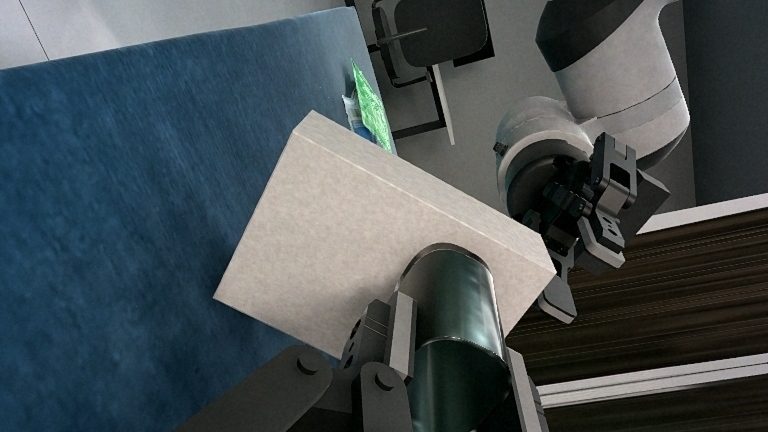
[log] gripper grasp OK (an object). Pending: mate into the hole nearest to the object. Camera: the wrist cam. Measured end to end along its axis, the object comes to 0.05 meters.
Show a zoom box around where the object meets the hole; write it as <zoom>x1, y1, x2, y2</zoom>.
<zoom>260, 132, 560, 432</zoom>
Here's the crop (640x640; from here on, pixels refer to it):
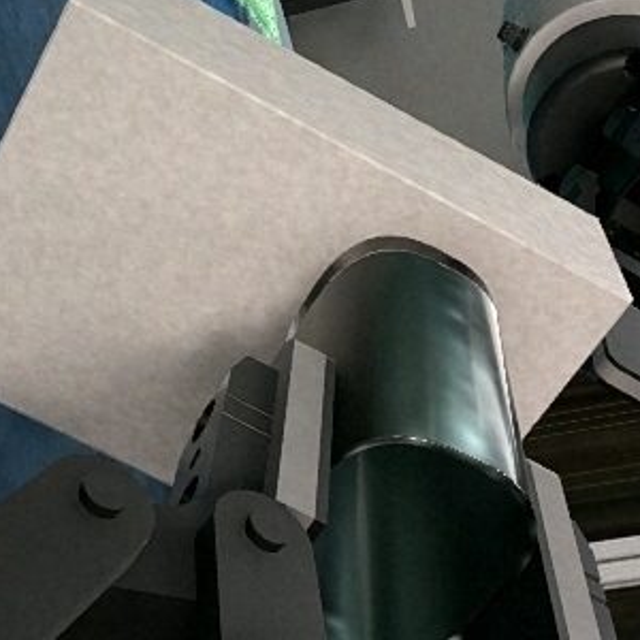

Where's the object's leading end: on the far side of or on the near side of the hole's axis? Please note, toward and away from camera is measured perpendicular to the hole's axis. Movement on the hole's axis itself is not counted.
near side

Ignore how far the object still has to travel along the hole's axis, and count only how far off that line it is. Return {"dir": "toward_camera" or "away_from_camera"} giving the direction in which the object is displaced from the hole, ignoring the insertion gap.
{"dir": "toward_camera"}

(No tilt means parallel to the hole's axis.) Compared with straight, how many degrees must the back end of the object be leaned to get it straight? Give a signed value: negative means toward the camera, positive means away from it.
-1.5°

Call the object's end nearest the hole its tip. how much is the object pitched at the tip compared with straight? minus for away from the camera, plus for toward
+1.5°

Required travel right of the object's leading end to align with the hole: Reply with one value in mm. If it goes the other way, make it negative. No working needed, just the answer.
0
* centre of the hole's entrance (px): [387, 334]
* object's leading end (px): [389, 346]
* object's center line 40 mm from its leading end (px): [393, 506]
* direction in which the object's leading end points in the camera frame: [0.09, -0.42, 0.90]
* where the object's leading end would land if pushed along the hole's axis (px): [388, 312]
